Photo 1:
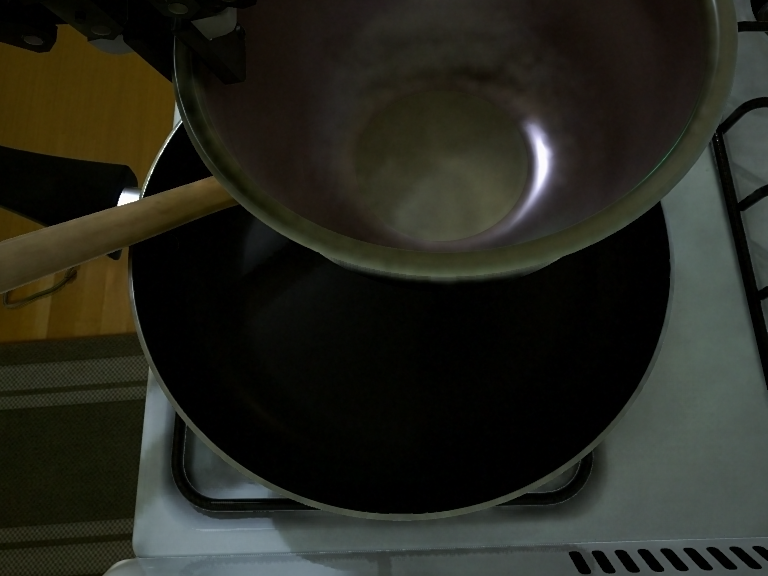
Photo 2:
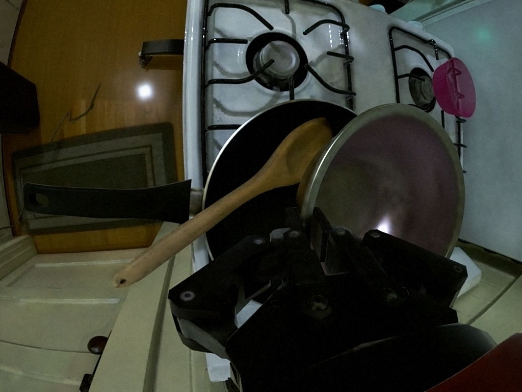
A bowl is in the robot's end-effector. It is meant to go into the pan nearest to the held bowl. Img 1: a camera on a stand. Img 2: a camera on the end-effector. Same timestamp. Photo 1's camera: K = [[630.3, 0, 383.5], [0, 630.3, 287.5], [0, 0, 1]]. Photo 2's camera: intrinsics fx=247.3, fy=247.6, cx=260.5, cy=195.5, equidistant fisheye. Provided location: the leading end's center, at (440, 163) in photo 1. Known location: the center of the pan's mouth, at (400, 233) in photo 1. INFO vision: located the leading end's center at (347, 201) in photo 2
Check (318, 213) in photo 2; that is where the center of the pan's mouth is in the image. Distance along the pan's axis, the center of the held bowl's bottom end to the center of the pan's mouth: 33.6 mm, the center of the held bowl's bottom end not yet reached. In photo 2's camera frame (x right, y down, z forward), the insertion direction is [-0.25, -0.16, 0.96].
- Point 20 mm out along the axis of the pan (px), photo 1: (400, 215)
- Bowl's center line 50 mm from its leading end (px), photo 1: (442, 93)
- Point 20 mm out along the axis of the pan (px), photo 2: (326, 217)
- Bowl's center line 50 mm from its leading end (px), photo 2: (375, 211)
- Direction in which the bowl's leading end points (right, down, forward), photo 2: [-0.20, -0.15, 0.97]
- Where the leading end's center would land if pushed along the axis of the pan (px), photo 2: (332, 196)
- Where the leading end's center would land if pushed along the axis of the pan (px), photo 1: (435, 198)
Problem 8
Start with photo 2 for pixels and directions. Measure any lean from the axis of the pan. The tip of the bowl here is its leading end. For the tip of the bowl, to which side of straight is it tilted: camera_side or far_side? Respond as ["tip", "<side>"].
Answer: ["tip", "far_side"]
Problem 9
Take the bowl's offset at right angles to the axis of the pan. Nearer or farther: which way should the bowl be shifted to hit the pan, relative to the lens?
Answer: Nearer
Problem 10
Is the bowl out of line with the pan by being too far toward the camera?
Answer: No
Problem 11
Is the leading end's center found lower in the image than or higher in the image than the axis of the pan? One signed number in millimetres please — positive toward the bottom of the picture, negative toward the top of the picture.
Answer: -24.1
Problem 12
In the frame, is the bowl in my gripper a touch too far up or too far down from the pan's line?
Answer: up
